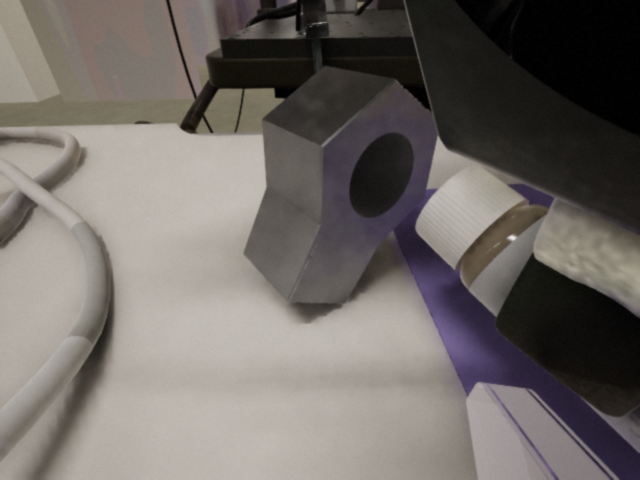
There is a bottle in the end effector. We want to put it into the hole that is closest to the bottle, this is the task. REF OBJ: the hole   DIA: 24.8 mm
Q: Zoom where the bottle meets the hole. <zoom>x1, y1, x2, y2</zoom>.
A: <zoom>310, 50, 590, 330</zoom>
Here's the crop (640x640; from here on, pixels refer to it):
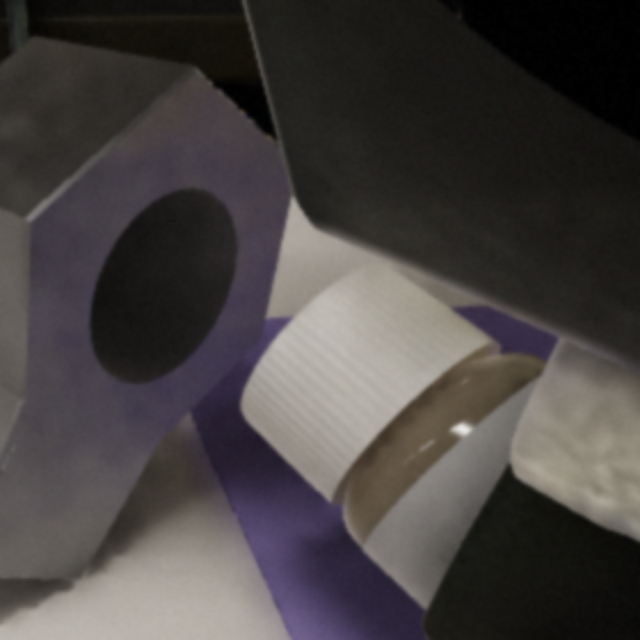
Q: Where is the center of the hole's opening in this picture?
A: (167, 291)
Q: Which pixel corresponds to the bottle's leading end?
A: (311, 344)
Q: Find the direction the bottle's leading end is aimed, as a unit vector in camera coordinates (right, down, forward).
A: [-0.57, -0.67, 0.48]
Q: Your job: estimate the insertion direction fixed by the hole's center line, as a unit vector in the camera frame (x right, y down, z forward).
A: [-0.59, -0.45, 0.67]
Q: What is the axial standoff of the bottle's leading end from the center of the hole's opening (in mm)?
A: 19.7 mm
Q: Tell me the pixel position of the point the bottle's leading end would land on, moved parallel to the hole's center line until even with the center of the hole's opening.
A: (178, 284)
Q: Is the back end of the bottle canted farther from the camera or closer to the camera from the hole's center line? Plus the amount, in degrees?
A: farther, 9 degrees
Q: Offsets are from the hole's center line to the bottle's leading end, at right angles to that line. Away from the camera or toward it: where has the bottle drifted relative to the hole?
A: Away from it
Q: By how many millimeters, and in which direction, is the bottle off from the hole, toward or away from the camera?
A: 1.4 mm away from the camera
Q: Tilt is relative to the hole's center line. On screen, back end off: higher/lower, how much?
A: Lower, 14°
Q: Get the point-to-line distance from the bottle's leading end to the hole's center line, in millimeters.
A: 1.9 mm
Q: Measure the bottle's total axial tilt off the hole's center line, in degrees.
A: 17 degrees
